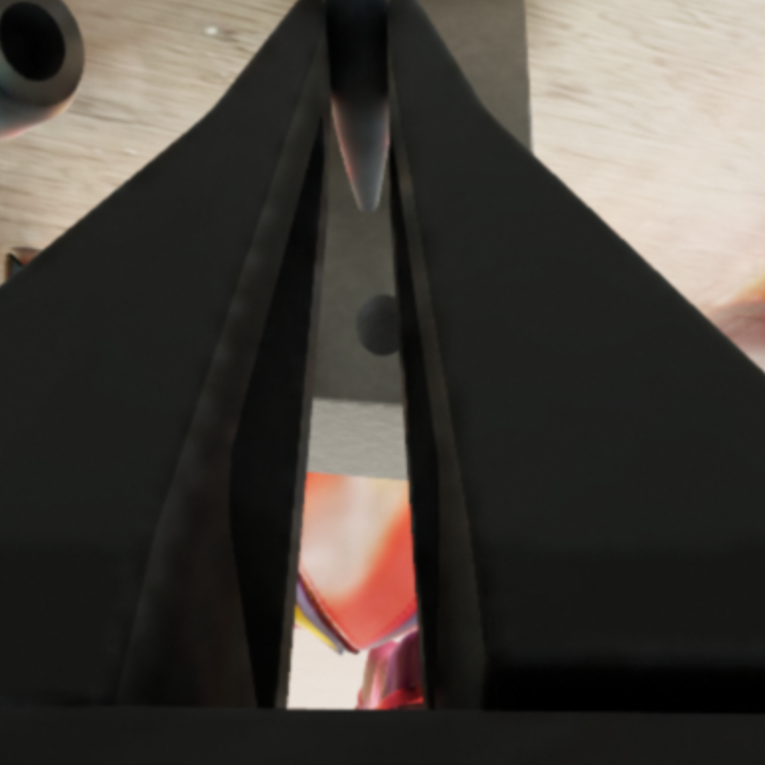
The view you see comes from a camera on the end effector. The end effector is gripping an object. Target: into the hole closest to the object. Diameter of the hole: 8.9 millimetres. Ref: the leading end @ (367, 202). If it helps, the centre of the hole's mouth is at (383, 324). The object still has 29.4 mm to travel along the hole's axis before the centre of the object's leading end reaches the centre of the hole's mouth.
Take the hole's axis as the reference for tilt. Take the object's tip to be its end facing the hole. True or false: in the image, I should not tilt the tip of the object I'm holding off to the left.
True
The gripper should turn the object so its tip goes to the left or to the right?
So the tip goes to the right.
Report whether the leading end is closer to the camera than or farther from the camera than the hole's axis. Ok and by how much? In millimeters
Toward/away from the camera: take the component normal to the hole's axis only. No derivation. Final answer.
Farther, 3.8 mm
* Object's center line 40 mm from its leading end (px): (357, 21)
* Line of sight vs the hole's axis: 23°
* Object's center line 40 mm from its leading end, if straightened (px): (335, 24)
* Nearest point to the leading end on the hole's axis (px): (365, 229)
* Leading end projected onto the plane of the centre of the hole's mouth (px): (385, 298)
